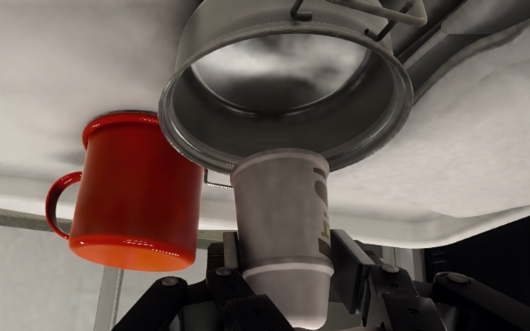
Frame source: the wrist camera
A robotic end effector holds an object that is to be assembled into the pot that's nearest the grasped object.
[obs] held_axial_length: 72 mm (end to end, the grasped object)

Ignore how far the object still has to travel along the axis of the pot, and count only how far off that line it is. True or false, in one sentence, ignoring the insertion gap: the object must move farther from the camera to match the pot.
False, it must not move farther from the camera.
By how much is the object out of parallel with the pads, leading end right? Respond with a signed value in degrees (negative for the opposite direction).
1
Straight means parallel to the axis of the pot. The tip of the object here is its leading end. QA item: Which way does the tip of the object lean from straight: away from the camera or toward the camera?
The tip leans 2° away from the camera.
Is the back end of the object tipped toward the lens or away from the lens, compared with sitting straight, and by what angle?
Toward the lens, 2°
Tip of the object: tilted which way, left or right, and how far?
5° to the left
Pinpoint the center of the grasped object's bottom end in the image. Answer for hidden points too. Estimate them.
x=277, y=174
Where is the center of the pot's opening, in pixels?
x=275, y=128
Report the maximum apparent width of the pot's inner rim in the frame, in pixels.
246 px
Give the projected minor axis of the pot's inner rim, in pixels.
143 px
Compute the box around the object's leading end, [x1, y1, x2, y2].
[229, 147, 328, 195]
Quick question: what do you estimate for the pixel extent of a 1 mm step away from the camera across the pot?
1.4
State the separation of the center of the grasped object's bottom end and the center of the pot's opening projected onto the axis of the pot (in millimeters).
8.4 mm
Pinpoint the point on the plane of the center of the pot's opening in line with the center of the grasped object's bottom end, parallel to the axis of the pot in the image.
x=278, y=158
